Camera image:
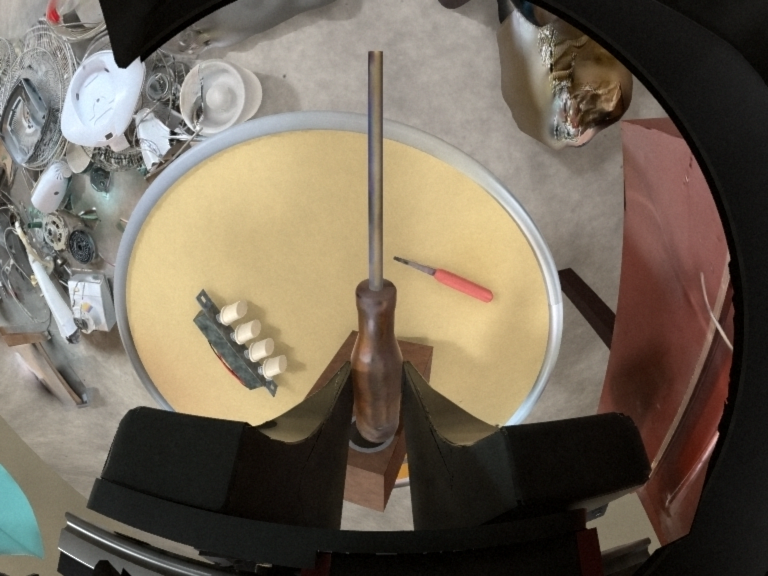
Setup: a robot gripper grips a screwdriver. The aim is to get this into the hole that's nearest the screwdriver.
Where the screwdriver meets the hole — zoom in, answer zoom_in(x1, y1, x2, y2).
zoom_in(290, 290, 480, 480)
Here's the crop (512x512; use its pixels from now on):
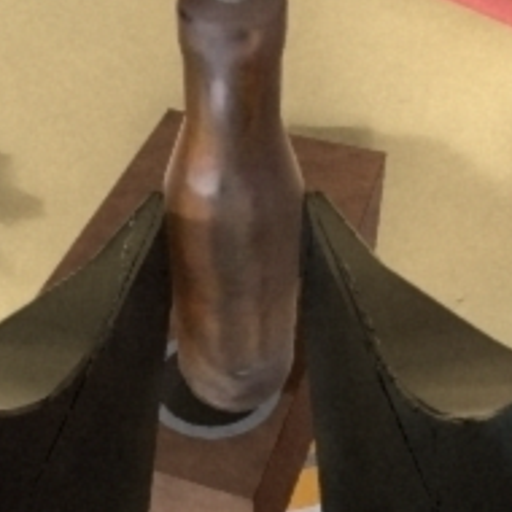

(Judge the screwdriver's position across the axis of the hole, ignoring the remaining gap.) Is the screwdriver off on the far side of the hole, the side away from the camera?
No

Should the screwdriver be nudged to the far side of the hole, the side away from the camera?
Yes

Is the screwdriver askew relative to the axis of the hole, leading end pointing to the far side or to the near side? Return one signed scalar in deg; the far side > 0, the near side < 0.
+4

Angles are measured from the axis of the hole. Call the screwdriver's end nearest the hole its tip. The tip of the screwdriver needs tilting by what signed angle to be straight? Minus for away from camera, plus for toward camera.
+4°

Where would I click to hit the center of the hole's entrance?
(212, 382)

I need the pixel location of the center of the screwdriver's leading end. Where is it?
(235, 375)

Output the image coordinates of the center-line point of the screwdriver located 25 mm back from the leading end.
(234, 292)

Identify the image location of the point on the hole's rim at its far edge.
(211, 340)

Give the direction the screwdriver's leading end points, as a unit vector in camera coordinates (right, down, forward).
[-0.01, 0.84, 0.54]

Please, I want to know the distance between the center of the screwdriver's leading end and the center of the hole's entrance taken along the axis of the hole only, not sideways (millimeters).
4.9 mm

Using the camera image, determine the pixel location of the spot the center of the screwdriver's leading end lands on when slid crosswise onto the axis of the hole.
(211, 366)

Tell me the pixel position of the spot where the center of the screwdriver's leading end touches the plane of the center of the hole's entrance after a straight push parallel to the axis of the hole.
(235, 390)
